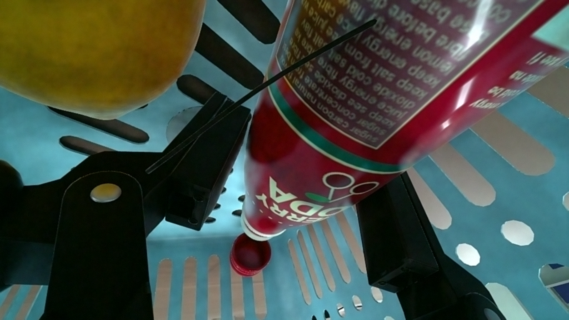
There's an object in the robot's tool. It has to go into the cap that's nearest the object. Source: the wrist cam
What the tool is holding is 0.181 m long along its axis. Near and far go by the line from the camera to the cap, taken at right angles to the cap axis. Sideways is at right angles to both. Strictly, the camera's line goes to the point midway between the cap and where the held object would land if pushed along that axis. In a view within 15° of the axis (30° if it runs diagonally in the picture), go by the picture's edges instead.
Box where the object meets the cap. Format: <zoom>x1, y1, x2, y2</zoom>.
<zoom>160, 70, 370, 280</zoom>
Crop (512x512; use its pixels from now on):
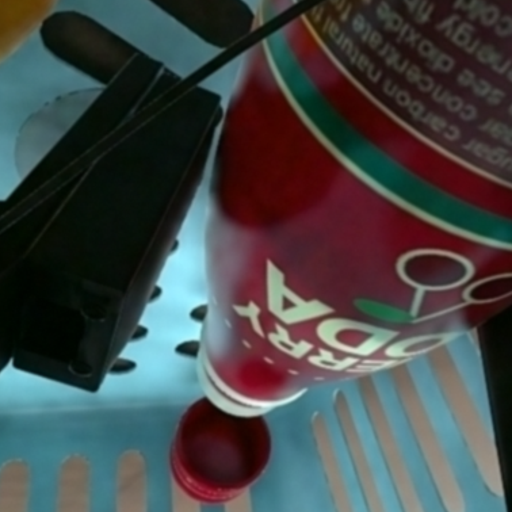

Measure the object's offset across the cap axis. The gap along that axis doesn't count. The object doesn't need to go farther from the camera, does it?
No, it doesn't.

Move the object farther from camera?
No

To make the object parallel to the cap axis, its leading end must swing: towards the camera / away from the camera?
towards

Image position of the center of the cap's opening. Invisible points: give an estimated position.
(225, 438)

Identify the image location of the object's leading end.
(246, 365)

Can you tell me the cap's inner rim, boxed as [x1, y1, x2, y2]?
[181, 397, 267, 484]

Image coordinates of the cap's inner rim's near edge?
(202, 478)

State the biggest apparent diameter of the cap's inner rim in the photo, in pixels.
90 px

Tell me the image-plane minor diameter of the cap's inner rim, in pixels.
85 px

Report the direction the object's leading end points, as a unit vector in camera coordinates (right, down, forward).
[-0.32, 0.53, 0.78]

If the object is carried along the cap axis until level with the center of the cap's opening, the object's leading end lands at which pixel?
(214, 421)

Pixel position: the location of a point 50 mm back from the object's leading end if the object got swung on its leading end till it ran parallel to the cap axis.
(305, 260)
